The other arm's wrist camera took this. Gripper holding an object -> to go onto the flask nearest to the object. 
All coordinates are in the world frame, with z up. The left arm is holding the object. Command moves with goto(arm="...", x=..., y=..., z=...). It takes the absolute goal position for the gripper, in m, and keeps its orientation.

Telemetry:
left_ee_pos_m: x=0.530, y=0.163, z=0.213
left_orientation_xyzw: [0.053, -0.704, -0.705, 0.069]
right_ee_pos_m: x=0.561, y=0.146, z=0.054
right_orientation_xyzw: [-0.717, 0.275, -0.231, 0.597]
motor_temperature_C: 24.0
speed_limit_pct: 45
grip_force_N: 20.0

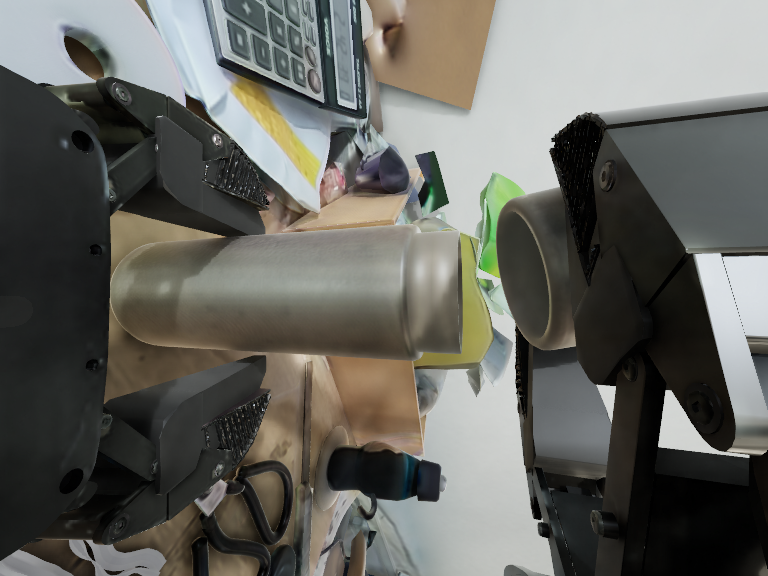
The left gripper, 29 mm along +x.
goto(arm="left", x=0.559, y=0.163, z=0.213)
